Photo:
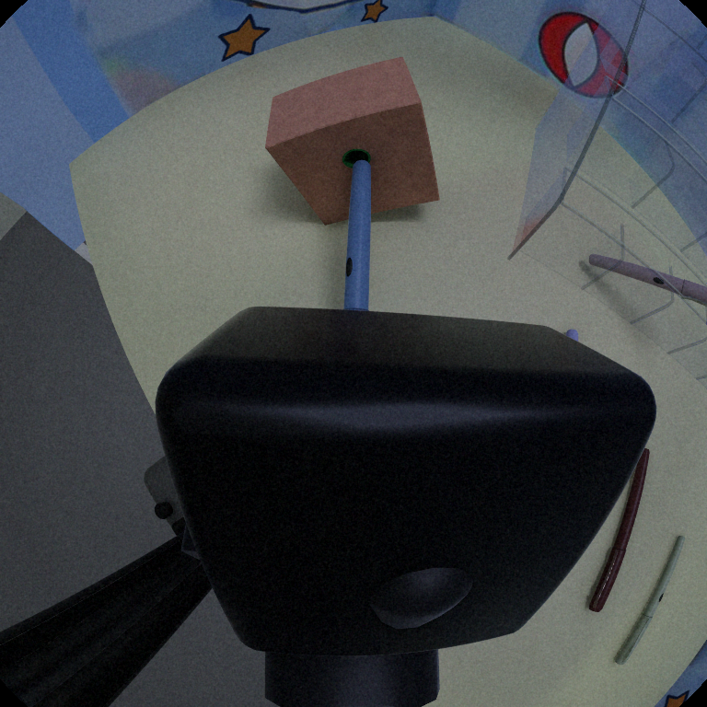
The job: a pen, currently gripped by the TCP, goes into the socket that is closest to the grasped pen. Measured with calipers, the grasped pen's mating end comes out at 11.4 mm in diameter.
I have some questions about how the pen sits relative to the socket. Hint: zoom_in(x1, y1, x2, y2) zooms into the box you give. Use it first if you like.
zoom_in(320, 110, 420, 210)
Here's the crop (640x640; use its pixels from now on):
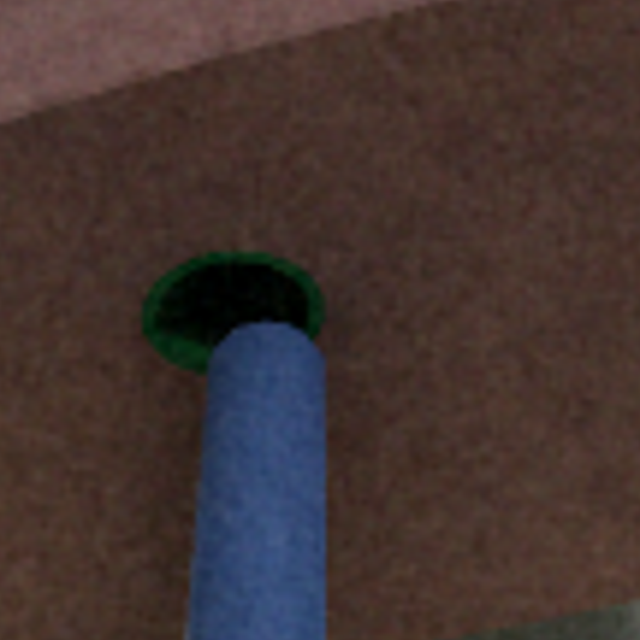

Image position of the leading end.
[267, 345]

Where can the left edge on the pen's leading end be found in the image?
[213, 346]

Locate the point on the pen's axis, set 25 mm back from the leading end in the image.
[258, 584]

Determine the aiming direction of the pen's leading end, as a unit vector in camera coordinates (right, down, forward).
[0.04, -1.00, 0.04]

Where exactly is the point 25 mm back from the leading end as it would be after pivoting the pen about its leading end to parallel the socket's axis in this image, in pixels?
[294, 552]

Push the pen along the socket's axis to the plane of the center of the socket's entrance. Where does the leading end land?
[265, 327]

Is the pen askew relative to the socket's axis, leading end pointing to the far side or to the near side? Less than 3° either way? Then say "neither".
near side

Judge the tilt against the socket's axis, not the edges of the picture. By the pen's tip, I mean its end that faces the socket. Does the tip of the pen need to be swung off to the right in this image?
No.

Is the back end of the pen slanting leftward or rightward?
It slants leftward.

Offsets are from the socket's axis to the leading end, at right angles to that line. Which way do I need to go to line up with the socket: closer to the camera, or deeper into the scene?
Closer to the camera.
